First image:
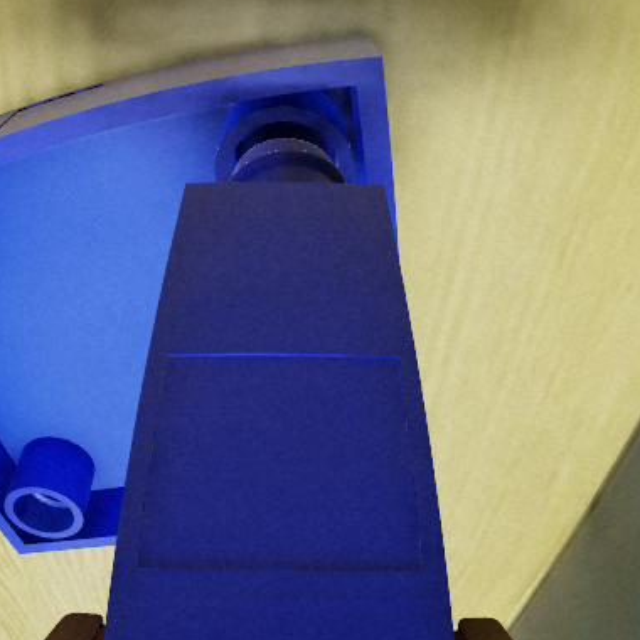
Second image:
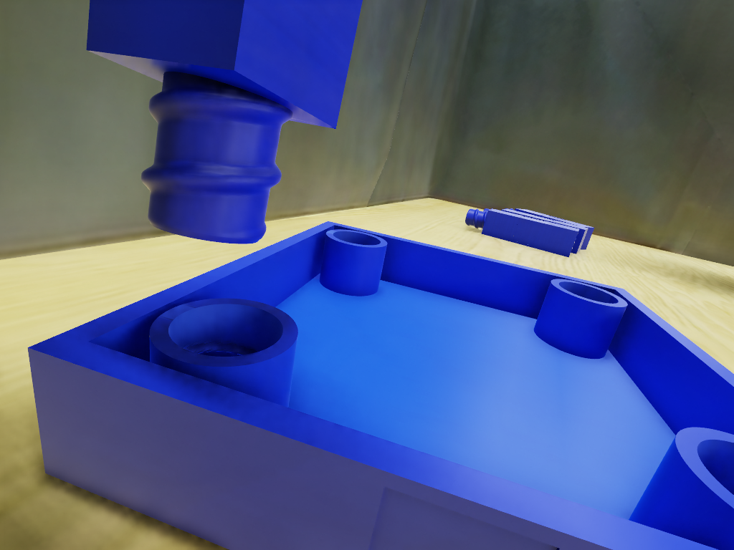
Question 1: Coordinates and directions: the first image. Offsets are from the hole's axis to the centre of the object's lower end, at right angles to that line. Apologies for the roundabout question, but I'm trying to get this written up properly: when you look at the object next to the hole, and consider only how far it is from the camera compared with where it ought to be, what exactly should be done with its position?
Move it farther from the camera

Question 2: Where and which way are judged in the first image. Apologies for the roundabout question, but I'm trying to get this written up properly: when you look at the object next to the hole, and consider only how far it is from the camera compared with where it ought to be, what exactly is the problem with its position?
It's too close to the camera

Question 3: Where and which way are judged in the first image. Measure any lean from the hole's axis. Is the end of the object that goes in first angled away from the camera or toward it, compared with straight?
toward

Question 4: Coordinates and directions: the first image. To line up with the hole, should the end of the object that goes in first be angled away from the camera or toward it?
away
